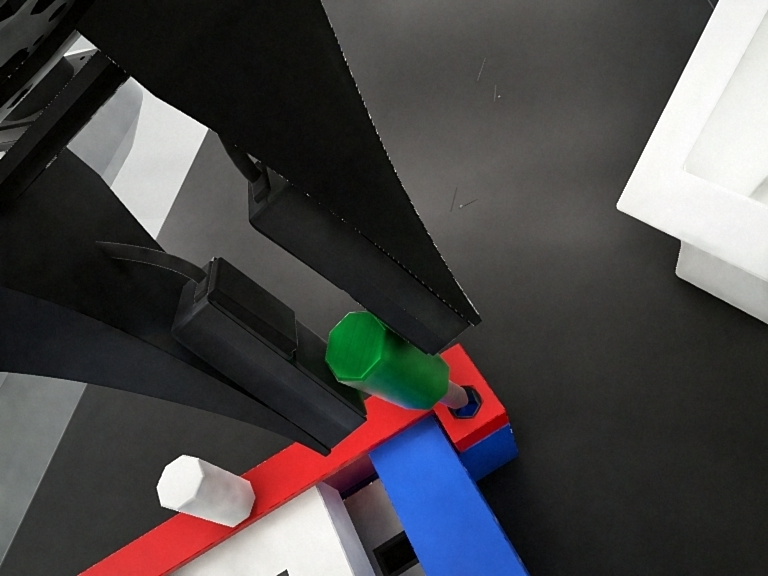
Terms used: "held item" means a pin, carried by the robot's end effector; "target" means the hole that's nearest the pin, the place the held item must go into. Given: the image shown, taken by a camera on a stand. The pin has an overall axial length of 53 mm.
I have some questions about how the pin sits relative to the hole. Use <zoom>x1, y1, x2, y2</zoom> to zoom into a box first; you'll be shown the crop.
<zoom>410, 330, 530, 450</zoom>
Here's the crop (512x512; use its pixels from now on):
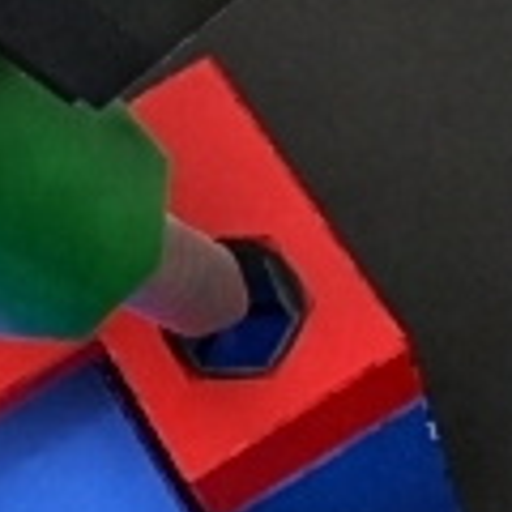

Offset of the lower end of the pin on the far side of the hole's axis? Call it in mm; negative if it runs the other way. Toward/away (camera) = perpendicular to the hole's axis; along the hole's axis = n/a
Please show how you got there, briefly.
Bottom at [228, 303], hole at [229, 307]
Gap along the axis ≈ 0.3 mm
Pushed straight in, it lands at [229, 305]
Its miss has a component of 2.3 px away from the camera
Scale that way ≈ 15.2 px/mm
Offset = 2.3 / 15.2 = 0.2 mm
Answer: 0.2

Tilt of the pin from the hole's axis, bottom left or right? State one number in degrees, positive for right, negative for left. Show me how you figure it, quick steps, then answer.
Bottom at [228, 303]
20 mm back along its center line: [87, 230]
If it were straight, that would be at [168, 179]
The difference has a component of 95.7 px left
At about 17.87 px/mm, that's 95.7 / 17.87 = 5.4 mm
Its top leans asin(5.4 / 20) = 16° that way, so its bottom points right
Answer: 16
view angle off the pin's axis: 26 deg
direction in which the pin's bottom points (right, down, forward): [0.51, 0.37, 0.77]
